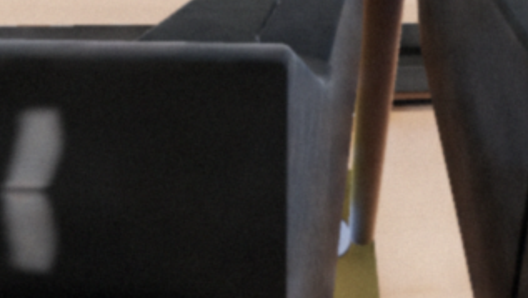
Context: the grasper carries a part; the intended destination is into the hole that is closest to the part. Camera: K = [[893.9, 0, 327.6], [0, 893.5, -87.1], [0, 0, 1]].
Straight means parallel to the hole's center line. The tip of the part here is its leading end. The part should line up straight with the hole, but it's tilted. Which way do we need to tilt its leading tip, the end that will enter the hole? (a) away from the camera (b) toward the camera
b
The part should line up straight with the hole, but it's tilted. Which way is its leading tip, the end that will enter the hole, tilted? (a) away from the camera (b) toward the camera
a
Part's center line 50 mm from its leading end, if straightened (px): (401,81)
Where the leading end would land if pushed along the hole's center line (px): (359,242)
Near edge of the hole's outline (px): (322,257)
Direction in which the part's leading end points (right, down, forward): [-0.02, 0.72, 0.70]
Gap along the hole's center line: 2.4 mm
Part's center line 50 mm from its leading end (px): (375,83)
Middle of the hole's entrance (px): (327,236)
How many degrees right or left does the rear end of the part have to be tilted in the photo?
4° right.
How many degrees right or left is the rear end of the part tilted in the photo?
4° left.
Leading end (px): (361,236)
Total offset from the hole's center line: 6.4 mm
